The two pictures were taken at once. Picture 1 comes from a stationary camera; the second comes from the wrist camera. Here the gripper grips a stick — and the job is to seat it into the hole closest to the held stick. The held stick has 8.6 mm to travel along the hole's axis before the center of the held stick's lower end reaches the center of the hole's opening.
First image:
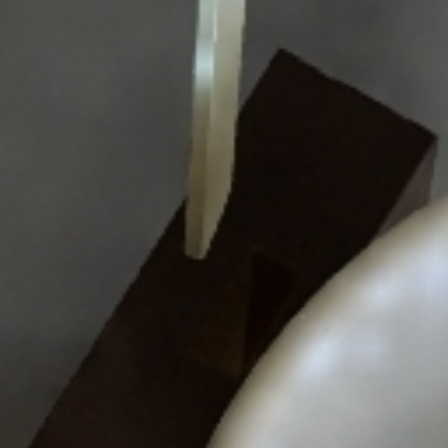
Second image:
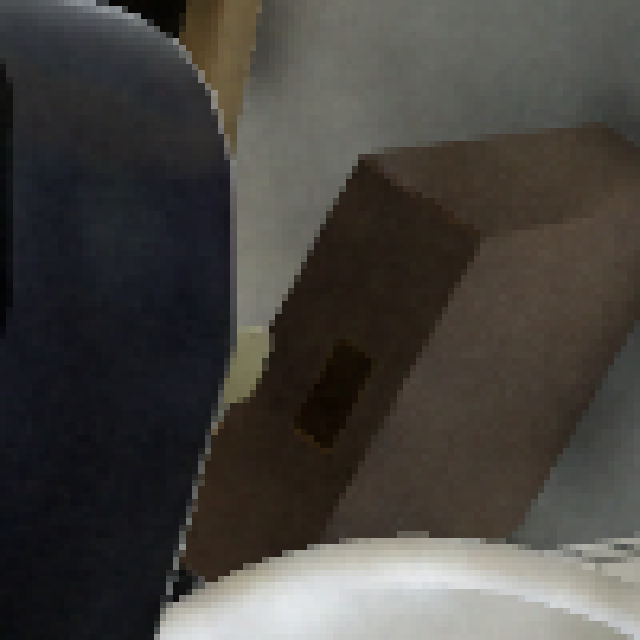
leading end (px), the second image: (258, 360)
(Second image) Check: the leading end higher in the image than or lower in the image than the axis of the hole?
higher
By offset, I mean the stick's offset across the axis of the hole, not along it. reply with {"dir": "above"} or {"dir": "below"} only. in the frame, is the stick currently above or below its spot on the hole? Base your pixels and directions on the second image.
{"dir": "above"}
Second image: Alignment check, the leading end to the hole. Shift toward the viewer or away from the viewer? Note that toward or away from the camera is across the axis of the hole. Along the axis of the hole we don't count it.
toward
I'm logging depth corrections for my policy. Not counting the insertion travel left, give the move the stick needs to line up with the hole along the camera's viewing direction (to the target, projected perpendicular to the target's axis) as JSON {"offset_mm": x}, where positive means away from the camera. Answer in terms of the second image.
{"offset_mm": -2.0}
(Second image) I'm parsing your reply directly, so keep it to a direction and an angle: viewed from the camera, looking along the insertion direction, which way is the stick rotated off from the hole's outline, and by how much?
counterclockwise 10°
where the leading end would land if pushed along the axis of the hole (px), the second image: (302, 349)
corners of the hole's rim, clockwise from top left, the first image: (254, 248), (302, 275), (239, 377), (190, 349)
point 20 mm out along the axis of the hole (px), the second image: (231, 423)
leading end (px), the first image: (207, 225)
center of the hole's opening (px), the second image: (334, 394)
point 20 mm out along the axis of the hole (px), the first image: (254, 226)
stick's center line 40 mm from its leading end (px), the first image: (219, 35)
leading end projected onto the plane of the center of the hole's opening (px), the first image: (204, 262)
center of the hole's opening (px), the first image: (246, 312)
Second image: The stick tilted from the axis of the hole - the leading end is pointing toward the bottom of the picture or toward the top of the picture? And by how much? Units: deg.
Hard to tell from this view: probably between 22° up and 8° down. I'd look again from closer, or from another side.
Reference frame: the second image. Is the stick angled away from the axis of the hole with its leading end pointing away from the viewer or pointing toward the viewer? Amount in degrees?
Can't tell exactly from this view: somewhere between 16° toward and 14° away. I'd look again from closer, or from another side.
